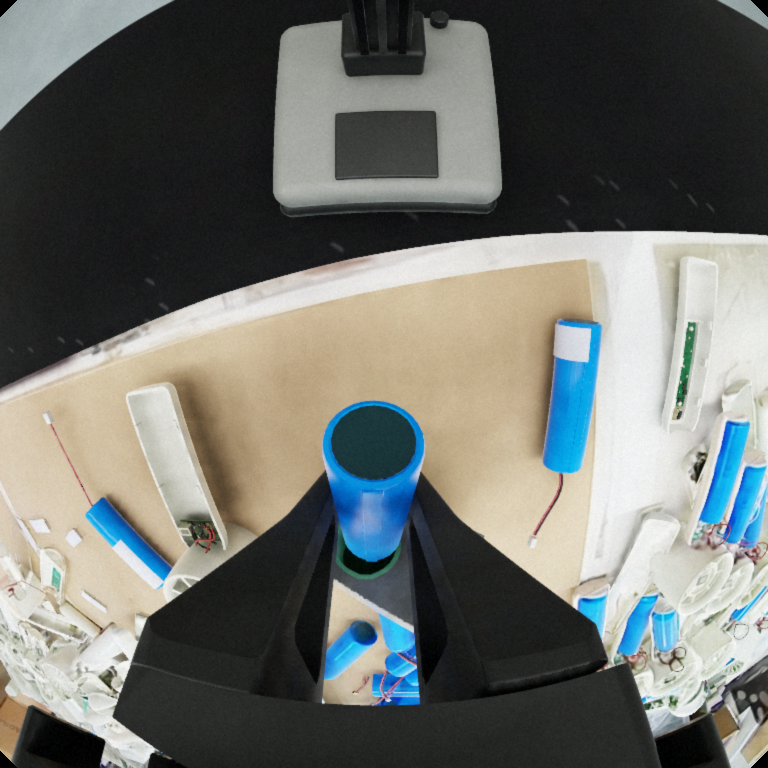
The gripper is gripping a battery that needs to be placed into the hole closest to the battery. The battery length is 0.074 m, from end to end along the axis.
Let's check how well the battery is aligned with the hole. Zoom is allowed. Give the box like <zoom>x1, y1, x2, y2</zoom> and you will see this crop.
<zoom>250, 400, 460, 610</zoom>
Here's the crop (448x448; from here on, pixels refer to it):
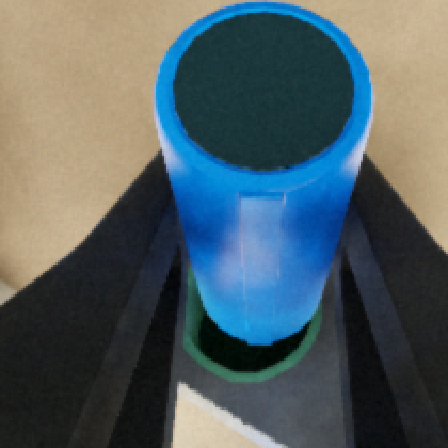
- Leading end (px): x=260, y=287
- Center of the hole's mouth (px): x=247, y=310
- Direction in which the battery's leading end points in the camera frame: [-0.03, 0.62, 0.78]
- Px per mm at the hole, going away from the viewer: 5.2
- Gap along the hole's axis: 1 mm
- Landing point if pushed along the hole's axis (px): x=261, y=289
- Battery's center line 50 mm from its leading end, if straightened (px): x=237, y=172
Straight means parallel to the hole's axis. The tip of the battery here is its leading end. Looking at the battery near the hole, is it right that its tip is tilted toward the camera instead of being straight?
No
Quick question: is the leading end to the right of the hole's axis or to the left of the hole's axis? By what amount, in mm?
Right, 3 mm
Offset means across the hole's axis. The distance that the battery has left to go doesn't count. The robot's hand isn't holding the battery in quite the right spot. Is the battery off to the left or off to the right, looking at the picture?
It's off to the right.
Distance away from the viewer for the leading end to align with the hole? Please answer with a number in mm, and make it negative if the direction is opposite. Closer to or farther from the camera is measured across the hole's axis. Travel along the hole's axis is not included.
-3
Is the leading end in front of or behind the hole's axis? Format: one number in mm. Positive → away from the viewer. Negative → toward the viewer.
+3
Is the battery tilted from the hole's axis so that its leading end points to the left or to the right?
Left
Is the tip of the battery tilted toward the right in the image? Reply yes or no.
no
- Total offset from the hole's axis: 5 mm
